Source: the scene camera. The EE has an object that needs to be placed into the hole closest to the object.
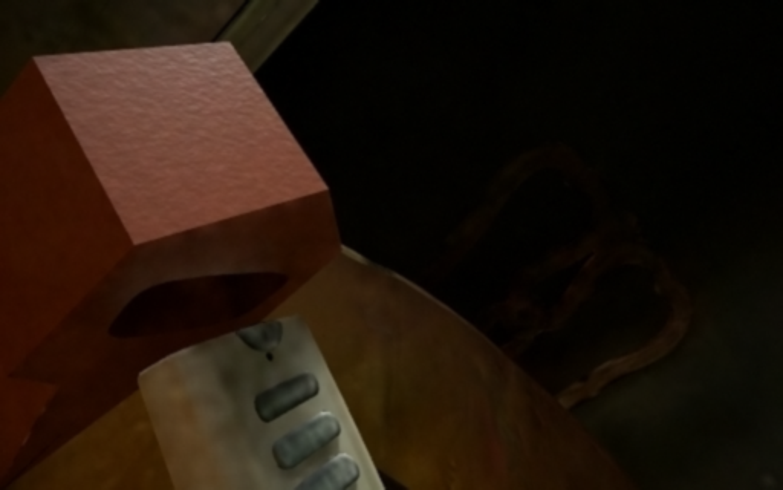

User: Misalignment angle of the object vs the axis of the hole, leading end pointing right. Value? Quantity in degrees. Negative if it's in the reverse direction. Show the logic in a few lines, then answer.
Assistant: Leading end at [224, 339]
30 mm back along its center line: [274, 457]
If it were straight, that would be at [287, 450]
The difference has a component of 15.4 px left
At about 4.63 px/mm, that's 15.4 / 4.63 = 3.3 mm
Its tail end leans asin(3.3 / 30) = 6° that way, so its leading end points right
Final answer: 6
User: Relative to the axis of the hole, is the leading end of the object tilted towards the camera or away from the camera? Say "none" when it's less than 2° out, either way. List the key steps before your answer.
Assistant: If it were straight, the object would be seen about 74° from end-on
It's seen about 85° from end-on
Its tail end leans 85 - 74 = 11° away from the camera, so its leading end points towards the camera
Final answer: Towards
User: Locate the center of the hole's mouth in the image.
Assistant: [207, 303]
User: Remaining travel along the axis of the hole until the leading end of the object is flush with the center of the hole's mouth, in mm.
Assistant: 9.8 mm
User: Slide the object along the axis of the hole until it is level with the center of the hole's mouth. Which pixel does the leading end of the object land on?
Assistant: [205, 305]
